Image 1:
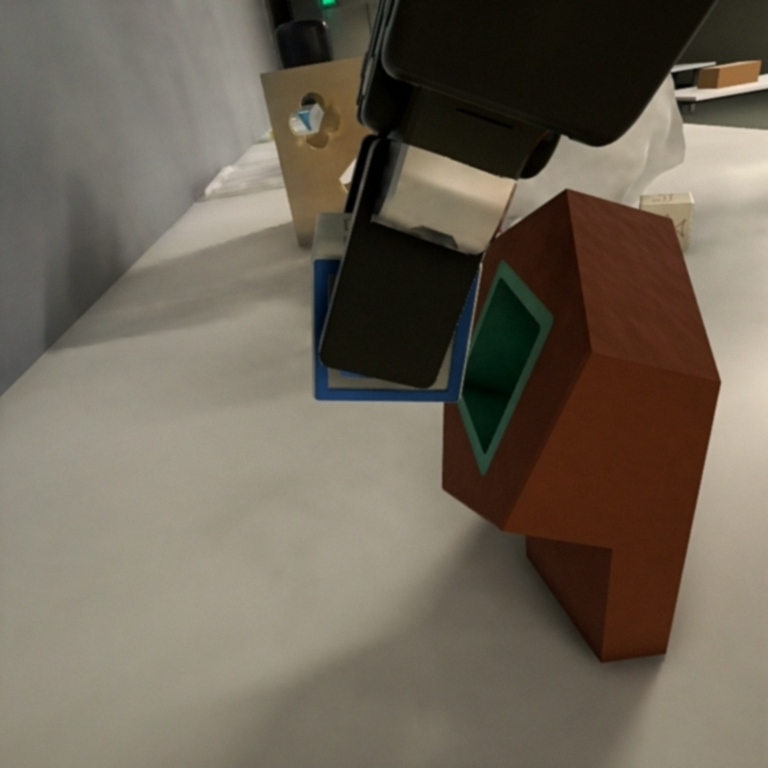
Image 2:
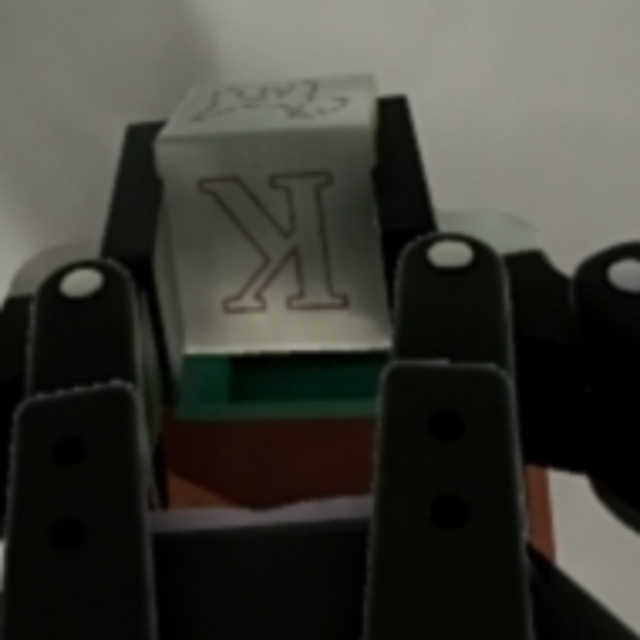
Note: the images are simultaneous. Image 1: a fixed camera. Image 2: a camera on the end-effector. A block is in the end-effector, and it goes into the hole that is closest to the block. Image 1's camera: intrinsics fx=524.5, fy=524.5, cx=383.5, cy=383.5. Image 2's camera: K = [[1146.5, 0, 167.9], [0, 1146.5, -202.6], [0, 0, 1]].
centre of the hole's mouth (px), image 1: (492, 361)
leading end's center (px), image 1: (457, 306)
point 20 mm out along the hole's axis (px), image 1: (408, 342)
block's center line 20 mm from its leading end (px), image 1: (363, 304)
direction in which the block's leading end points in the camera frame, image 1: [1.00, 0.01, 0.09]
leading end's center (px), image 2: (297, 305)
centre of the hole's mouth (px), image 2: (304, 332)
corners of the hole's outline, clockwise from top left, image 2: (217, 278), (397, 269), (409, 398), (197, 404)
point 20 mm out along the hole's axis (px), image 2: (288, 218)
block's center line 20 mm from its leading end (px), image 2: (280, 170)
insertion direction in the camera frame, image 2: [0.14, 0.97, 0.18]
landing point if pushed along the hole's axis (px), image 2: (307, 376)
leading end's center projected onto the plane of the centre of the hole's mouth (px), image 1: (508, 318)
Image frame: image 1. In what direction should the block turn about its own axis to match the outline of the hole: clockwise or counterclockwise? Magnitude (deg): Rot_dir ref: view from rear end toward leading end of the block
counterclockwise, 3°
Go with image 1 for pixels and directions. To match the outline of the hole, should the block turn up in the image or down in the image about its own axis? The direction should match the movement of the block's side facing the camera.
up
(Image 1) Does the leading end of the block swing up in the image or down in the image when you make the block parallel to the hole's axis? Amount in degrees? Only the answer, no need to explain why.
down, 11°
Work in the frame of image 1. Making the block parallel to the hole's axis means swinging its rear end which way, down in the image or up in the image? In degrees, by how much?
up, 11°
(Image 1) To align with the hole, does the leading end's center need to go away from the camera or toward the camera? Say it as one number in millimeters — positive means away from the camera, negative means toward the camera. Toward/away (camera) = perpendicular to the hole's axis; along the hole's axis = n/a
3.0
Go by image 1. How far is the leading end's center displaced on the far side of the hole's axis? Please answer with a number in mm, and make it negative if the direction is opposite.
-3.0
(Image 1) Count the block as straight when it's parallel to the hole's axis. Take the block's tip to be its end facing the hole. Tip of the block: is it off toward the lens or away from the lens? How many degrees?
Toward the lens, 3°
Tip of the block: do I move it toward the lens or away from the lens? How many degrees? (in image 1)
Away from the lens, 3°
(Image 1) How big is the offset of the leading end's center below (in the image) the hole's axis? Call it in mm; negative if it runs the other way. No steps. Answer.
-9.9
